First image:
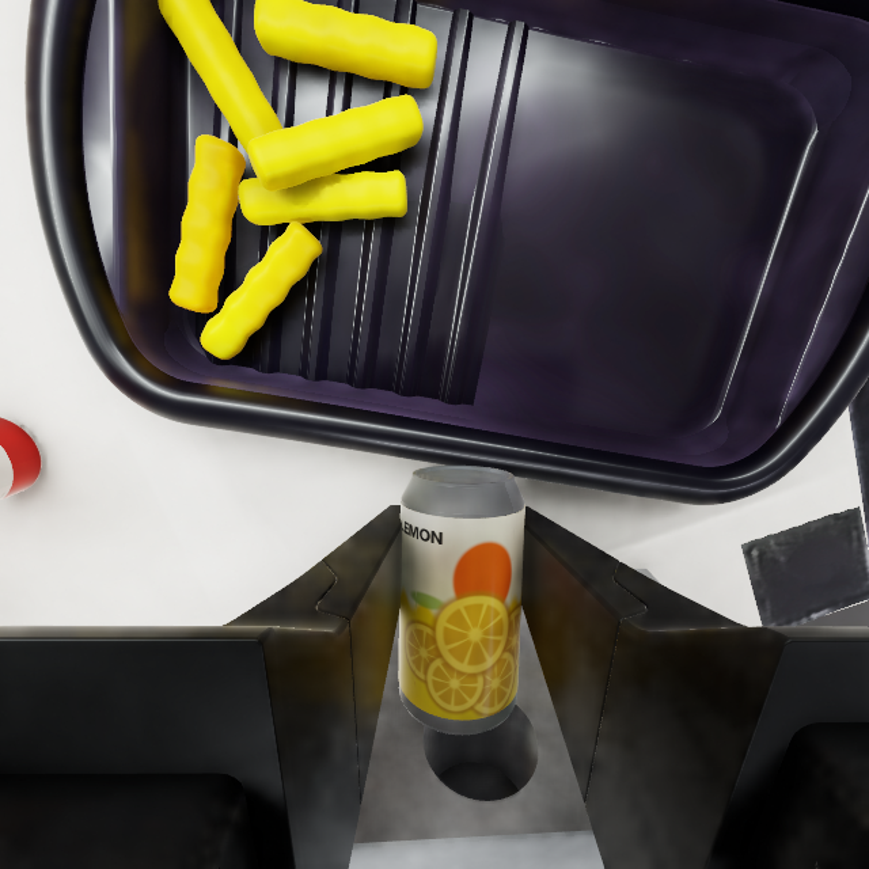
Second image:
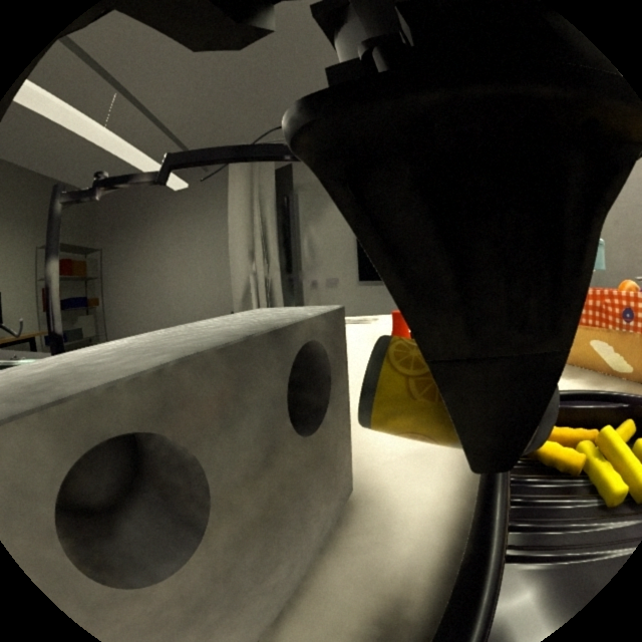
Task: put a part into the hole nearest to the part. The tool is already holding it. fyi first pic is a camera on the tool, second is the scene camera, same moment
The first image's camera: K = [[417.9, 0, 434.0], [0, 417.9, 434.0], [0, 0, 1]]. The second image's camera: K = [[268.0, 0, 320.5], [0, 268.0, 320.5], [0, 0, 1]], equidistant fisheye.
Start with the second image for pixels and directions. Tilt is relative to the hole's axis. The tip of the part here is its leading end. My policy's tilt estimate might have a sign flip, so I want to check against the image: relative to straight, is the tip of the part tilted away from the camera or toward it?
The tip is tilted toward the camera.

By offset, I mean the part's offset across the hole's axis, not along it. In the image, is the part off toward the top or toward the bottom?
Top

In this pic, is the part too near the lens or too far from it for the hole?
Too far

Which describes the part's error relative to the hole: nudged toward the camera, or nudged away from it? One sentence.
It's nudged away from the camera.

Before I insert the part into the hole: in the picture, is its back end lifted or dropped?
Dropped
